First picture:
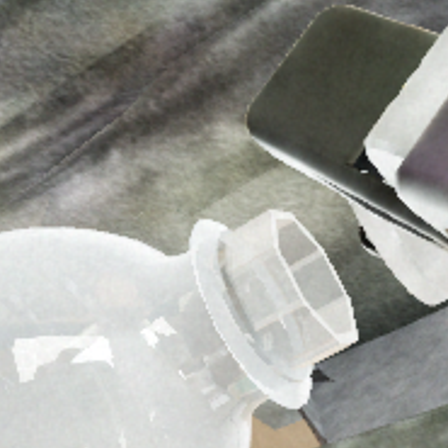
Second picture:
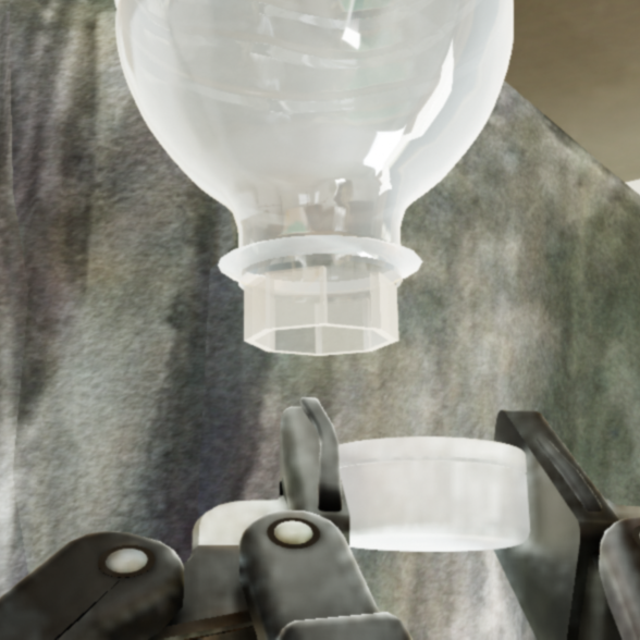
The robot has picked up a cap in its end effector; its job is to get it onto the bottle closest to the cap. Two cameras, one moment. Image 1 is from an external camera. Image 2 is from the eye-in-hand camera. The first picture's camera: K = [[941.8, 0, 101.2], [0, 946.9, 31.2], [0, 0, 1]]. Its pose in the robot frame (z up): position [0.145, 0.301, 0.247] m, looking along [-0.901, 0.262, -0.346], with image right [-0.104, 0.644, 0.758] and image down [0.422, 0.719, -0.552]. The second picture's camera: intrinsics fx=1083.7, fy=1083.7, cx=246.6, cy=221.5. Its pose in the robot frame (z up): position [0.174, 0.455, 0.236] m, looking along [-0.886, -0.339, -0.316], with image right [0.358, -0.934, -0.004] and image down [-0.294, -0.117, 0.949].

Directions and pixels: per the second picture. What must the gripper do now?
Tilt the cap's tail end 3° away from the camera, pivoting on its leading end. Move the cap 14.1 mm left and 2.9 mm away from the camera. Then guide it straight on.
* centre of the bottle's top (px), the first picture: [313, 273]
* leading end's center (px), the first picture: [379, 203]
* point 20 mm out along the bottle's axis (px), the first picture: [428, 209]
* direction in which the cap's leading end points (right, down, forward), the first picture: [-0.78, 0.51, 0.38]
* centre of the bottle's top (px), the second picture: [321, 340]
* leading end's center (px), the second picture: [422, 454]
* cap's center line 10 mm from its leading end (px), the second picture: [424, 527]
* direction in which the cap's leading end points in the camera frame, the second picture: [0.02, -0.93, 0.37]
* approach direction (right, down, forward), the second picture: [0.00, -0.95, 0.32]
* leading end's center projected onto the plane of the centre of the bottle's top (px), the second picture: [416, 334]
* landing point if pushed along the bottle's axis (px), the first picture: [273, 264]

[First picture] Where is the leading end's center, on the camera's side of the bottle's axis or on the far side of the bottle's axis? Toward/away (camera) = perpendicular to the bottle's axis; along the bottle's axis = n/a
camera's side
